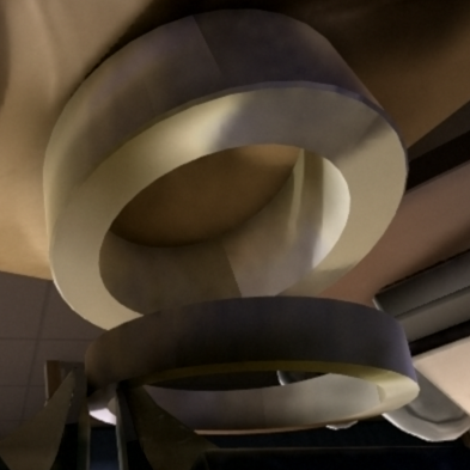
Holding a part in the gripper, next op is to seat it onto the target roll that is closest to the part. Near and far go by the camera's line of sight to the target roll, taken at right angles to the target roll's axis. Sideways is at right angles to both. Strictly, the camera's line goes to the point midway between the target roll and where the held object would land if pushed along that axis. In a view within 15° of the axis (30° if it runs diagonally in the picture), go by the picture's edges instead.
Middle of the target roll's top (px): [219, 251]
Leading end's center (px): [230, 360]
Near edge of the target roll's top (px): [176, 108]
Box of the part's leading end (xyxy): [86, 296, 402, 395]
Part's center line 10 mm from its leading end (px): [233, 391]
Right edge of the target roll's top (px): [409, 183]
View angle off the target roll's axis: 51.6°
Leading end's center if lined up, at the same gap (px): [248, 334]
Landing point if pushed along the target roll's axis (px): [204, 280]

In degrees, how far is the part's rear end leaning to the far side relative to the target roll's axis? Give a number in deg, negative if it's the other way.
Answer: 7.5

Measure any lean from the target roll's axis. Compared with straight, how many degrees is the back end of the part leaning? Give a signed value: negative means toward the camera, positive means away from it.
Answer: +7.5°

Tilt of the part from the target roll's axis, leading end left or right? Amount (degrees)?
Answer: 10.9° right

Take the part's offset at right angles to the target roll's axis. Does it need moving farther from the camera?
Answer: No.
